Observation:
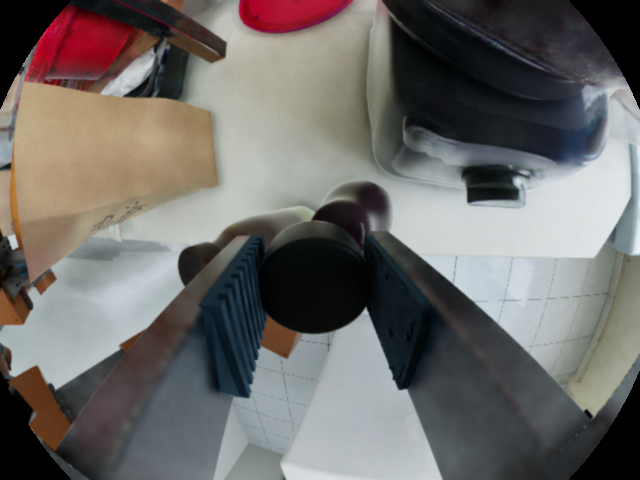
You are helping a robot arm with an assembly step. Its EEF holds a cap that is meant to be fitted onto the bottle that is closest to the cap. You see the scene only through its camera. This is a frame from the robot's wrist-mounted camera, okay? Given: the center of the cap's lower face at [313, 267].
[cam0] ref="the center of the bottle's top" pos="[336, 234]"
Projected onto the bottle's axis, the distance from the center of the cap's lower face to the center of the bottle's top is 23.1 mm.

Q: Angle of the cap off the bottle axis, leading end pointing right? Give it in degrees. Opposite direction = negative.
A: -18.8

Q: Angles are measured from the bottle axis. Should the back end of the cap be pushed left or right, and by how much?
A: Left, 18.8°

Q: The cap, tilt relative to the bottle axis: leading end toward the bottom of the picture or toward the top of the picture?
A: Up

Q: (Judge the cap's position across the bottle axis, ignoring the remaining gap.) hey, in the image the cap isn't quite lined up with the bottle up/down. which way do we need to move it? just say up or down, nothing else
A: up

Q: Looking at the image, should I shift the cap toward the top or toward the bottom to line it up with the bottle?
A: Shift it toward the top of the image.
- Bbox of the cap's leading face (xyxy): [264, 219, 362, 305]
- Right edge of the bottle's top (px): [363, 236]
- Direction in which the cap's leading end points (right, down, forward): [-0.05, -0.38, 0.92]
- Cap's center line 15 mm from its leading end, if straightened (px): [296, 284]
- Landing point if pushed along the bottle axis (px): [330, 249]
